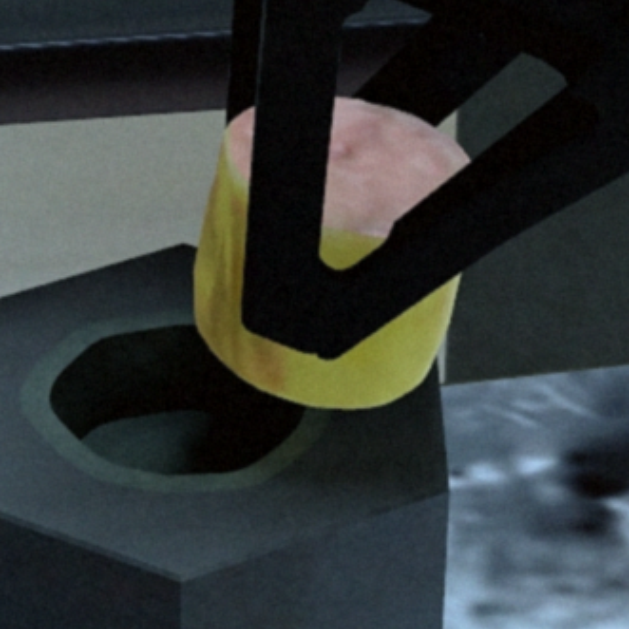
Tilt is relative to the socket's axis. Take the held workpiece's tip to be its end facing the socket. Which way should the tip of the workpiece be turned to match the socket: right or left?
Right
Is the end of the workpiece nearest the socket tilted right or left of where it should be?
left
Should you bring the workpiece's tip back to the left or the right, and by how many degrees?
The right, 10°
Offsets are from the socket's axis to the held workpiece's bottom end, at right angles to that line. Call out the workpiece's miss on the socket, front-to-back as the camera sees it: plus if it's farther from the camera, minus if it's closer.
-8.2 mm
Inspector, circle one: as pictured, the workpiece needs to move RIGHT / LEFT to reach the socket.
Left
